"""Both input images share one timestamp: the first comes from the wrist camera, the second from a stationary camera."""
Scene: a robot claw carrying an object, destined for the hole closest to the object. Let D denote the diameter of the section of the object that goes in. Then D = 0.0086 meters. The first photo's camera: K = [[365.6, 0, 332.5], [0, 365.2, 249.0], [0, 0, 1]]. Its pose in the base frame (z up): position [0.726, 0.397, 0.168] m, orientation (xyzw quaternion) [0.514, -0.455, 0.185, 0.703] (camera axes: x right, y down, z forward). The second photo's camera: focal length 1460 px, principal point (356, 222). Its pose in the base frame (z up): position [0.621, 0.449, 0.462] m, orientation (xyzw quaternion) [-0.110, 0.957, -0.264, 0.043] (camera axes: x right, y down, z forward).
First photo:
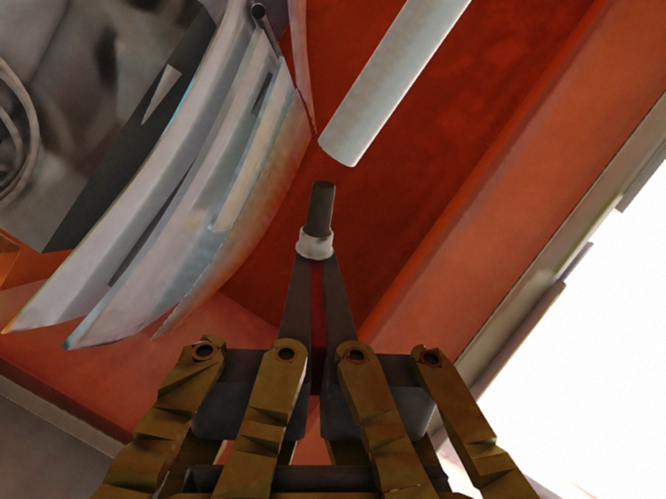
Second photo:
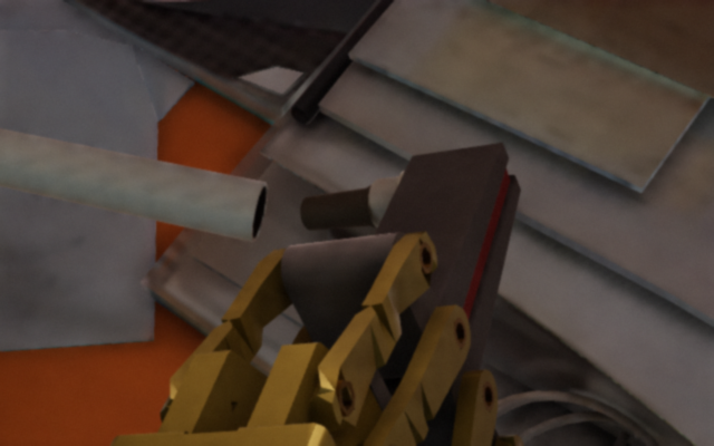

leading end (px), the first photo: (324, 184)
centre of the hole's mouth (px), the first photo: (336, 152)
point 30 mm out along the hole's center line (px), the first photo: (292, 220)
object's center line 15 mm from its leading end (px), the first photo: (318, 221)
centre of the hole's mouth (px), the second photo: (259, 212)
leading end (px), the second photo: (306, 214)
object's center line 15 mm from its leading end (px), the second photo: (363, 207)
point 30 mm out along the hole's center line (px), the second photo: (379, 237)
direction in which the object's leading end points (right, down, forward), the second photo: [-0.91, 0.10, 0.39]
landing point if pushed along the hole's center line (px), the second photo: (260, 204)
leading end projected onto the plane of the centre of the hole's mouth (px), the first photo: (342, 156)
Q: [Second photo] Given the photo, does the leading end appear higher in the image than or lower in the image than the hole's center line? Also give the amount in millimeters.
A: 1.9 mm higher
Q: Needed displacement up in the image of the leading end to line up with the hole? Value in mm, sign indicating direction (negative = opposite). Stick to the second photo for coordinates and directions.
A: -1.9
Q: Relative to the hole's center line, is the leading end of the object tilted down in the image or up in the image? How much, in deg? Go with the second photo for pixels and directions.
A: 16° down
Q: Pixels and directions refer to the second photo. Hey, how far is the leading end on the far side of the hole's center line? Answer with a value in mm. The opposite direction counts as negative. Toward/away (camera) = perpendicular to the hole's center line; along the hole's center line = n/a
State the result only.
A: -1.6
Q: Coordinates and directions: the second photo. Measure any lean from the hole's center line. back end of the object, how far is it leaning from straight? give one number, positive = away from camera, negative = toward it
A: -18°
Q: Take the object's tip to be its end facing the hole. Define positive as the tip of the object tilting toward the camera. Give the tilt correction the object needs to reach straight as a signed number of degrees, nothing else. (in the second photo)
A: 18
